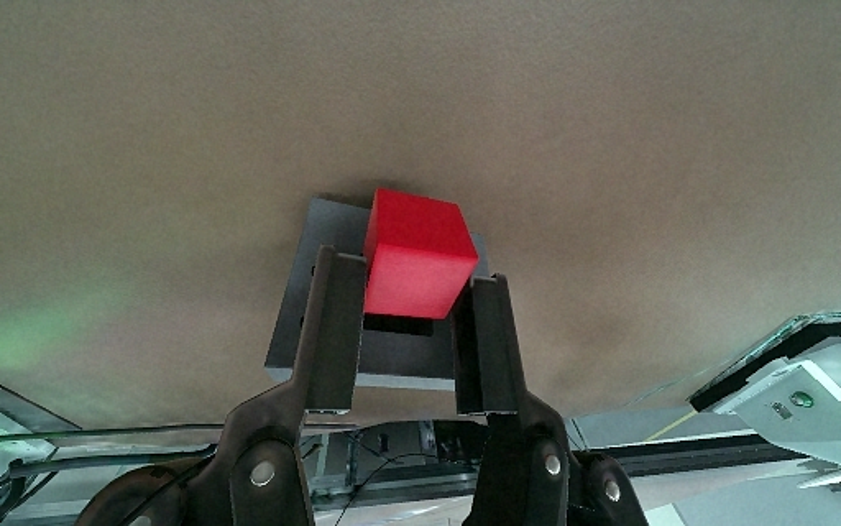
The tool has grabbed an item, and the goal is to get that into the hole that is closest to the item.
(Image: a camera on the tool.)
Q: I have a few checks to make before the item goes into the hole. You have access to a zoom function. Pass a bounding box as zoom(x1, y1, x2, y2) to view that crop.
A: zoom(300, 190, 480, 370)
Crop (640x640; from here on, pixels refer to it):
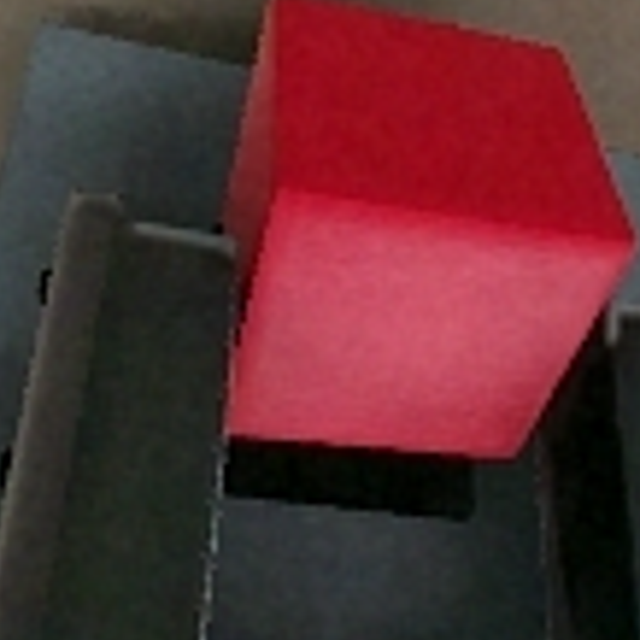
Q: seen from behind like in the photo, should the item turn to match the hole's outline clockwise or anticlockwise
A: clockwise
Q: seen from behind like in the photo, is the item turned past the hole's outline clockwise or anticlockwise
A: anticlockwise
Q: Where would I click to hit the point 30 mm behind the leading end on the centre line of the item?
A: (430, 141)
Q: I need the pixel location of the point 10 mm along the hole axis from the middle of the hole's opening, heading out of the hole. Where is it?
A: (359, 334)
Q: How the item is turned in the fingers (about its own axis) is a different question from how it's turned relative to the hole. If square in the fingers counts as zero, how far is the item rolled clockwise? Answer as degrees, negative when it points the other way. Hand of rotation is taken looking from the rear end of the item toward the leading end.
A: -2
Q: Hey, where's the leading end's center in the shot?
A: (359, 335)
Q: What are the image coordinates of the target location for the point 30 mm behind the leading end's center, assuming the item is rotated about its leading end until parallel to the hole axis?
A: (440, 206)
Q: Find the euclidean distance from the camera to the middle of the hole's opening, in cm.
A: 13.3 cm
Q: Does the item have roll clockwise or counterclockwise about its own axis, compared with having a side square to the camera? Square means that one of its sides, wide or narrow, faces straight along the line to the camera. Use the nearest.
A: counterclockwise
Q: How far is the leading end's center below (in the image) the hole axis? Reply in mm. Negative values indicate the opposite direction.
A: 0
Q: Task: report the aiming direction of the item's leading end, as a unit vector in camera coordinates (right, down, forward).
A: [-0.29, 0.72, 0.64]
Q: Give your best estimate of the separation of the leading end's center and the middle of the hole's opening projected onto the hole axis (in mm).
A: 11 mm
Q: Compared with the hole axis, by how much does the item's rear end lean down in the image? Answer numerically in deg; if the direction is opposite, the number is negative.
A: -17
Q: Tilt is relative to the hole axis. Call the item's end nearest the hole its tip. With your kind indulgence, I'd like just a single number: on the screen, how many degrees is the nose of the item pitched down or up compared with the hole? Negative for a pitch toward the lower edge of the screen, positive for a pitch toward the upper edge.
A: -17°
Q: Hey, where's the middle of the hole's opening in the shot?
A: (338, 366)
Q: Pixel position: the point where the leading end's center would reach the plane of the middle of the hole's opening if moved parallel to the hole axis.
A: (337, 369)
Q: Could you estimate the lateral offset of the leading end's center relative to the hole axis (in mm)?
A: 0 mm
